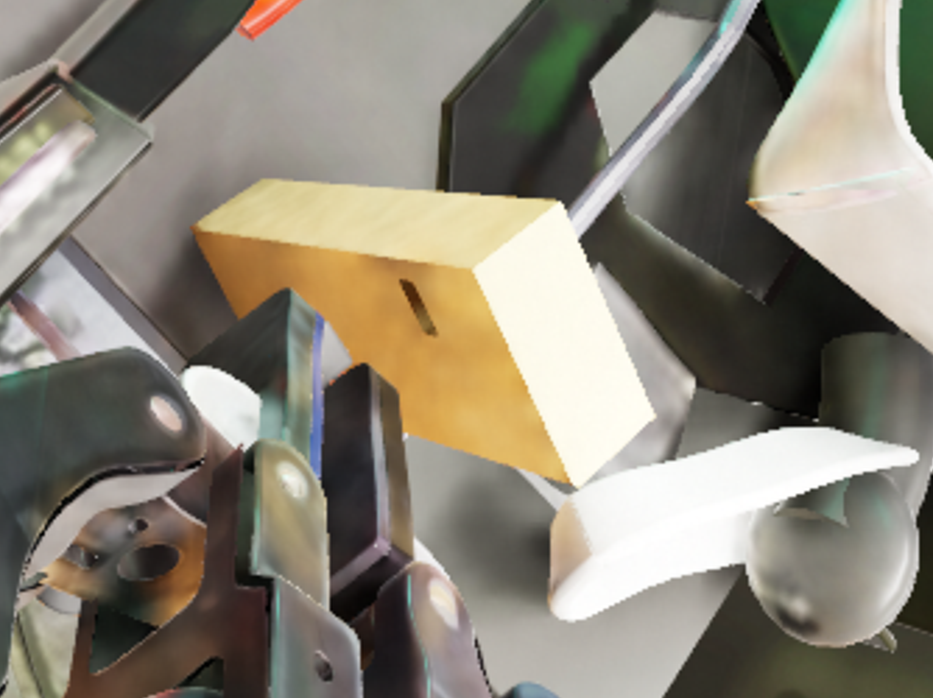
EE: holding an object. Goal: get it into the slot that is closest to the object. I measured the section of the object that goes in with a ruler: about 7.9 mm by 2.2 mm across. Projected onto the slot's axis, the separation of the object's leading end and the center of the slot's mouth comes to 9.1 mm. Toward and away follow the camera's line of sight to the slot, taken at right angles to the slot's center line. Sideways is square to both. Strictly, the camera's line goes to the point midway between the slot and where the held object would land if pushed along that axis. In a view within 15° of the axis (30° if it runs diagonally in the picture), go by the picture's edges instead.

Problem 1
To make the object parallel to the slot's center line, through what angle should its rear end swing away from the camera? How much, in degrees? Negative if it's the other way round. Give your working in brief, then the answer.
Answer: Leading end at [339, 339]
10 mm back along its center line: [285, 384]
If it were straight, that would be at [286, 380]
The difference has a component of 3.5 px farther from the camera
At about 2.44 px/mm, that's 3.5 / 2.44 = 1.4 mm
Its rear end leans asin(1.4 / 10) = 8° that way, so its leading end points closer to the camera
Final answer: -8

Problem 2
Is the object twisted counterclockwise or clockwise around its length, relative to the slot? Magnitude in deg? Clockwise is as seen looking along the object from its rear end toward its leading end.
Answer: counterclockwise, 4 degrees

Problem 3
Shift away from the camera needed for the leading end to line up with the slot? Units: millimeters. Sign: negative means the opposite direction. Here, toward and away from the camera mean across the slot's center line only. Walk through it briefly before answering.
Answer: Leading end at [339, 339], slot at [418, 308]
Gap along the axis ≈ 9.1 mm
Pushed straight in, it lands at [385, 304]
Its miss has a component of 24.0 px farther from the camera
Scale that way ≈ 2.93 px/mm
Offset = 24.0 / 2.93 = 8.2 mm
Final answer: -8.2

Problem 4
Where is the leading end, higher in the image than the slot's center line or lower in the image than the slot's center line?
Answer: higher

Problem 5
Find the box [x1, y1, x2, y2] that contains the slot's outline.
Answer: [399, 279, 437, 336]

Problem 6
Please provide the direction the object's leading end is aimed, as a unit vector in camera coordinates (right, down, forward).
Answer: [0.73, -0.57, 0.38]
